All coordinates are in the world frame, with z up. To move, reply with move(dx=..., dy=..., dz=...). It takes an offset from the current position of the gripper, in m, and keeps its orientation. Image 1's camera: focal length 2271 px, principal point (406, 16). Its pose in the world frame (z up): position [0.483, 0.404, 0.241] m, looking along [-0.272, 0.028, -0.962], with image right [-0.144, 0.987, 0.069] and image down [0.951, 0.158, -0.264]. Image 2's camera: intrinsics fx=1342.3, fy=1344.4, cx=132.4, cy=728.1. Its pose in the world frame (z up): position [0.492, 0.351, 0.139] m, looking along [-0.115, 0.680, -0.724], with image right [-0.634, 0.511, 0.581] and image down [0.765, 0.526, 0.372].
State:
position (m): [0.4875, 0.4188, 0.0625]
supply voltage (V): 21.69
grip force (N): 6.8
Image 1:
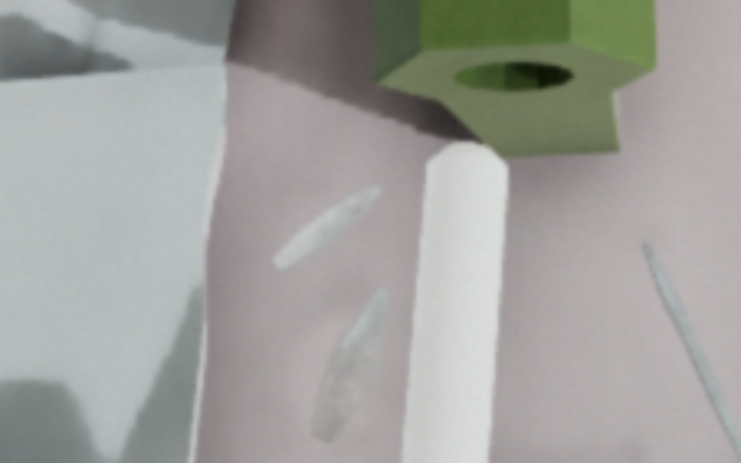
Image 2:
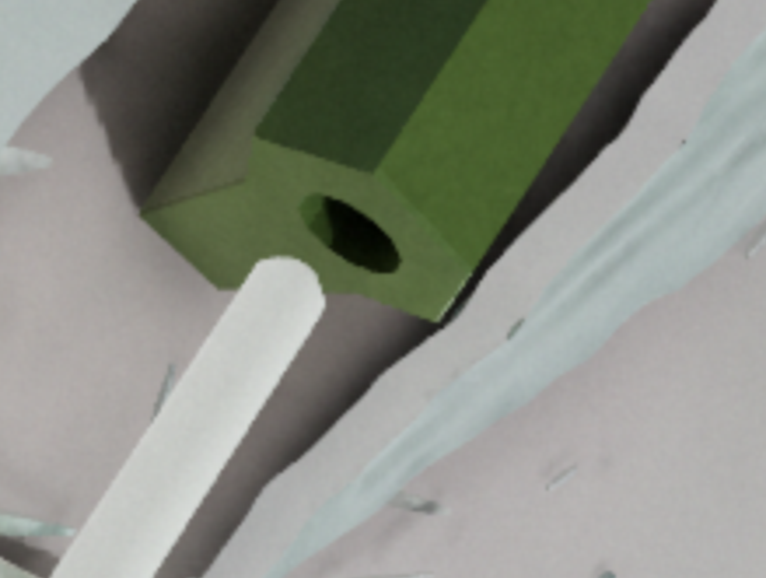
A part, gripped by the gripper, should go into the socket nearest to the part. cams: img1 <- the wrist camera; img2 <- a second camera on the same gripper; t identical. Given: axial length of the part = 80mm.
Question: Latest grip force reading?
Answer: 6.8 N
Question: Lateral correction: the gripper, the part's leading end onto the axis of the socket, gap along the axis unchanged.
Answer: move(dx=-0.0006, dy=0.0042, dz=-0.0024)
